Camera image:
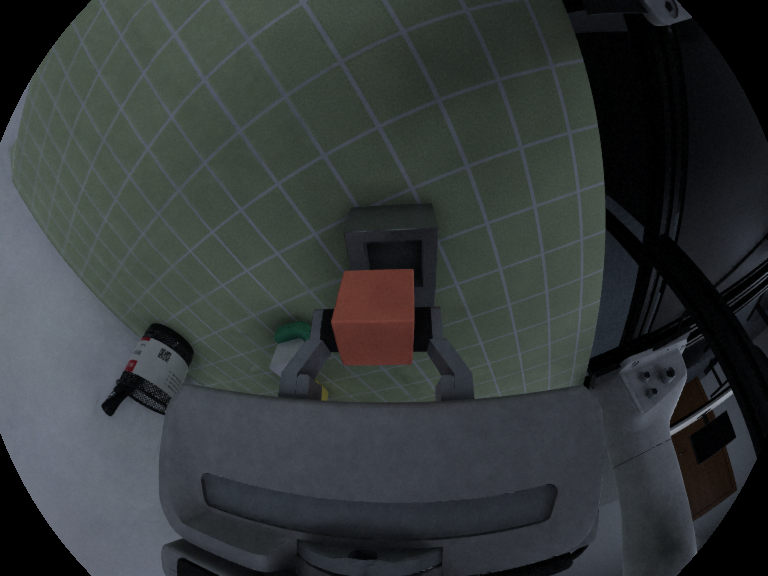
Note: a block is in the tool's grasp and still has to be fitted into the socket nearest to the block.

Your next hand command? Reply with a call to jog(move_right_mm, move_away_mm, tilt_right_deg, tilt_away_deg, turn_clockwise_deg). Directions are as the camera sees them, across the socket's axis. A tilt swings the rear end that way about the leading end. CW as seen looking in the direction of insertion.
jog(7.9, 7.0, 1, -1, -2)

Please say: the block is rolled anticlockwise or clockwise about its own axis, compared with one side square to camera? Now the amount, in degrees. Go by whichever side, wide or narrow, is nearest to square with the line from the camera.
6° anticlockwise
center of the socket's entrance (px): (394, 265)
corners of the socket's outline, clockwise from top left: (362, 242), (423, 239), (423, 286), (369, 288)
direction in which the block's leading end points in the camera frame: [0.04, -0.69, 0.72]
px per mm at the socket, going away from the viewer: 1.2
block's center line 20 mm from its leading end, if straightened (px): (378, 323)
